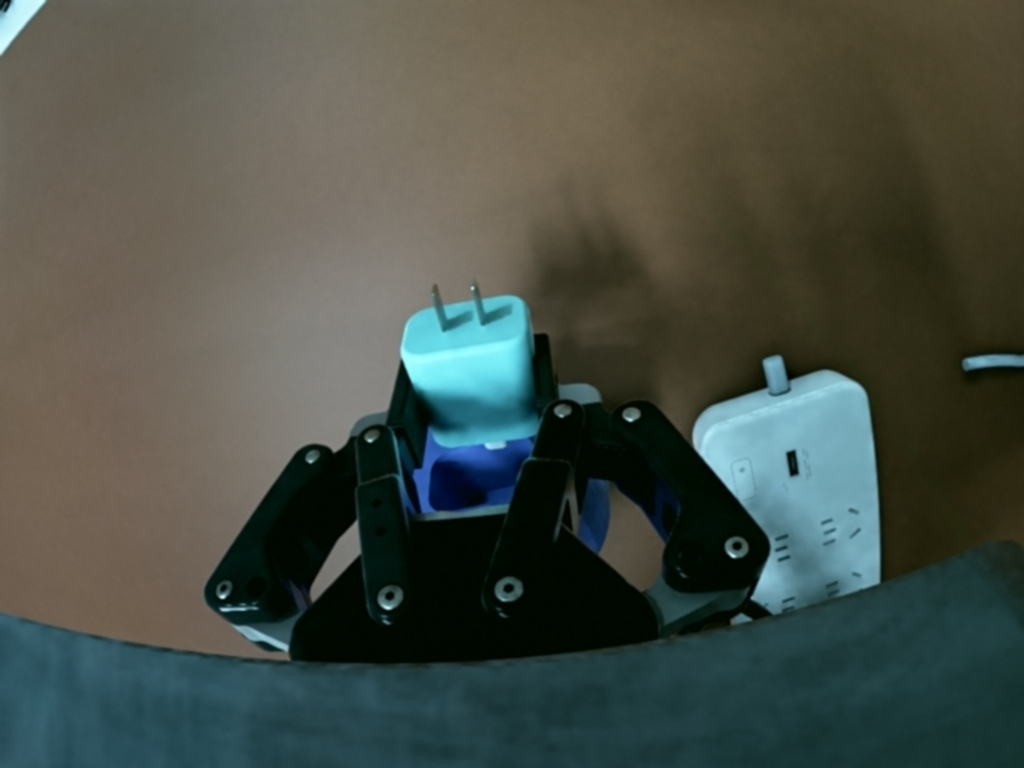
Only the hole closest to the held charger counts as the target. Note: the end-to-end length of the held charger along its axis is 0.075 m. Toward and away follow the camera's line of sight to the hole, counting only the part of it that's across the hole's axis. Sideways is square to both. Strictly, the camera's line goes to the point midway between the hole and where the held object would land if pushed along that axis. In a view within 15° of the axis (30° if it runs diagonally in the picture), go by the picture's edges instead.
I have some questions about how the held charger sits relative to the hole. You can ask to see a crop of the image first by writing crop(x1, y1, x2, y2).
crop(330, 250, 660, 580)
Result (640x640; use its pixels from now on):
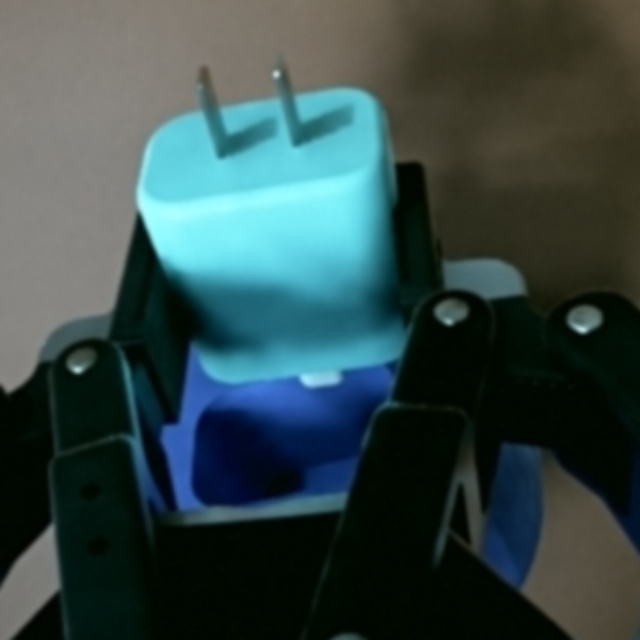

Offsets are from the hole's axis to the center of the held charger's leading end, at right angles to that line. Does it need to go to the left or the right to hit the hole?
left

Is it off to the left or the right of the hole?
right

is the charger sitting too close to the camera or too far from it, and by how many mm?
too far from the camera, 5.9 mm

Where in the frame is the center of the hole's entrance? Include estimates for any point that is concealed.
[290, 431]

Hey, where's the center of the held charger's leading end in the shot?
[324, 378]

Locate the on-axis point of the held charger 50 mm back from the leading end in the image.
[272, 187]

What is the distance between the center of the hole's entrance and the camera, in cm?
20.6 cm

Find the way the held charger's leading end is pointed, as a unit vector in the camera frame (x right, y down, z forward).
[0.16, 0.74, 0.66]

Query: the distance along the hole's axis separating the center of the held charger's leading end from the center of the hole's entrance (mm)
1.4 mm

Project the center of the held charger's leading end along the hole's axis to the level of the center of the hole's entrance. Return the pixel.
[327, 382]

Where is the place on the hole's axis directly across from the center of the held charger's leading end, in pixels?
[287, 427]

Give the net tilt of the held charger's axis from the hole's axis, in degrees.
11°
